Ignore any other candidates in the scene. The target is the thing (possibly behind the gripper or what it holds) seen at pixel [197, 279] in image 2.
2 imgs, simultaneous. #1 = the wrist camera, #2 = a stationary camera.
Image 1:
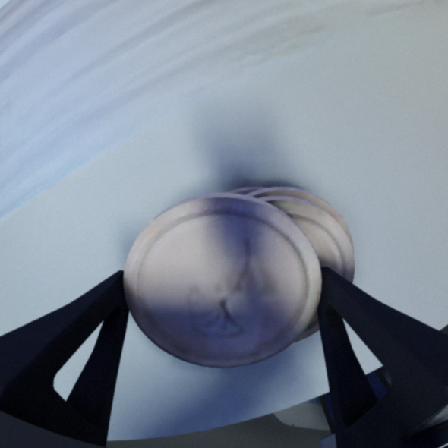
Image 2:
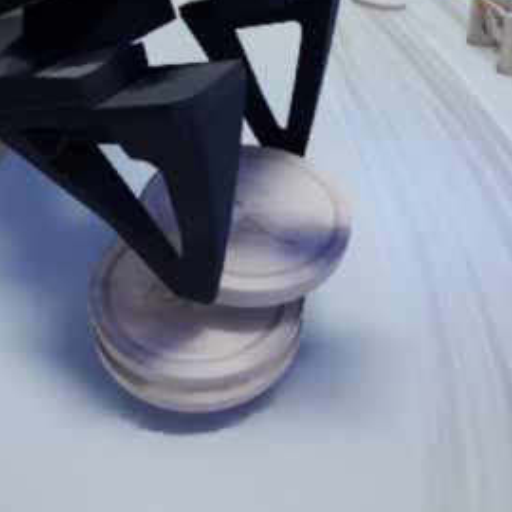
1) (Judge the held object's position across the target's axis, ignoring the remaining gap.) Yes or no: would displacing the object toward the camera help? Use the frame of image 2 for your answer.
Yes

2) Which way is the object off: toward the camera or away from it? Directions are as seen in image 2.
Away from the camera, 19.7 mm.

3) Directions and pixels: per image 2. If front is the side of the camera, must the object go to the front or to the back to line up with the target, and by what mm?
To the front, 19.7 mm.

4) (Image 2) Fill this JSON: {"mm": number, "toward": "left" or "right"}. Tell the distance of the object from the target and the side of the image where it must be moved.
{"mm": 15.4, "toward": "left"}

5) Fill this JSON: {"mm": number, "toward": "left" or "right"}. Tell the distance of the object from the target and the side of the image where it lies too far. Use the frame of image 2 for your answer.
{"mm": 15.4, "toward": "right"}
